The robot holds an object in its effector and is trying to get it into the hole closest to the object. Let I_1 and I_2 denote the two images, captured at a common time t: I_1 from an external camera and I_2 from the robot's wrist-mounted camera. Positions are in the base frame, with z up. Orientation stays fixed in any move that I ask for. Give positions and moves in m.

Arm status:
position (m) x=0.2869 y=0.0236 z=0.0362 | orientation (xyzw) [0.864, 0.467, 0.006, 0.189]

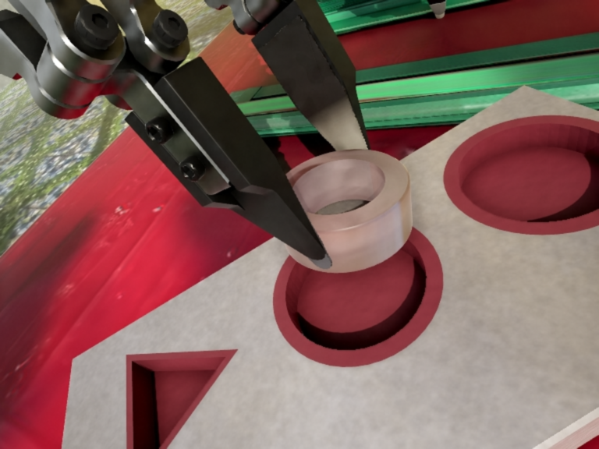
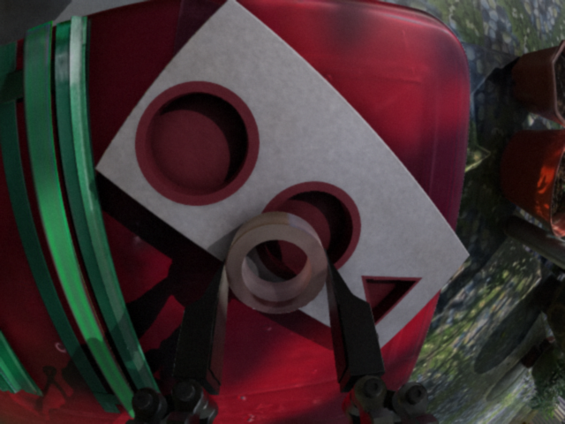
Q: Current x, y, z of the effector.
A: x=0.2869 y=0.0236 z=0.0362
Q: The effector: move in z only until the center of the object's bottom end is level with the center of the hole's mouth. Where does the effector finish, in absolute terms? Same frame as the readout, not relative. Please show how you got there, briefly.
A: Now at x=0.2869 y=0.0236 z=0.0362
Move by x=0.0000 y=0.0000 z=-0.0047
x: 0.2869 + 0.0000 = 0.2869
y: 0.0236 + 0.0000 = 0.0236
z: 0.0362 - 0.0047 = 0.0315
Final answer: x=0.2869 y=0.0236 z=0.0315
